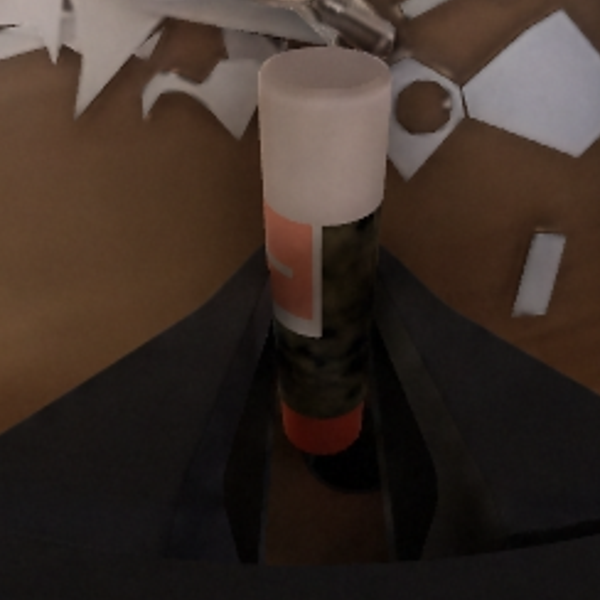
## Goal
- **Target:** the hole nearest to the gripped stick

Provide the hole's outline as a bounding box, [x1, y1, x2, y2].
[307, 409, 402, 490]
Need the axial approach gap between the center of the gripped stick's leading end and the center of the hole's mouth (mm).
1
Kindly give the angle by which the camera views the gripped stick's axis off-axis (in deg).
34
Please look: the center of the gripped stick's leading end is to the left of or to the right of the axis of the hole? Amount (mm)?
7 mm left
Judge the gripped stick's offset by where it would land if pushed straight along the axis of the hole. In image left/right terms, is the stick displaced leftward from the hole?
Yes
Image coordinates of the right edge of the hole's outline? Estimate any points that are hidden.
(402, 449)
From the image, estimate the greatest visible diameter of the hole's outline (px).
95
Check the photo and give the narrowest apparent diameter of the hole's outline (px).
80
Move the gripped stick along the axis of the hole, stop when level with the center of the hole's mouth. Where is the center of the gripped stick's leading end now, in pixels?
(322, 427)
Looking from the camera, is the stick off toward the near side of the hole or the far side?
Far side
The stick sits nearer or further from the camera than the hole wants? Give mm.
Further, 5 mm.
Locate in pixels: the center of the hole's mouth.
(355, 448)
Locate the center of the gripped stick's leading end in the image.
(322, 425)
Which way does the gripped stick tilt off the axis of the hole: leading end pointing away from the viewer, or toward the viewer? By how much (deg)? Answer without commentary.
4° toward
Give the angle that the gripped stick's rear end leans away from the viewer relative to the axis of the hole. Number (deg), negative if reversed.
4
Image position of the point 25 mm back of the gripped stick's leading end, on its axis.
(322, 352)
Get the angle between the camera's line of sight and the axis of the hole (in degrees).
28
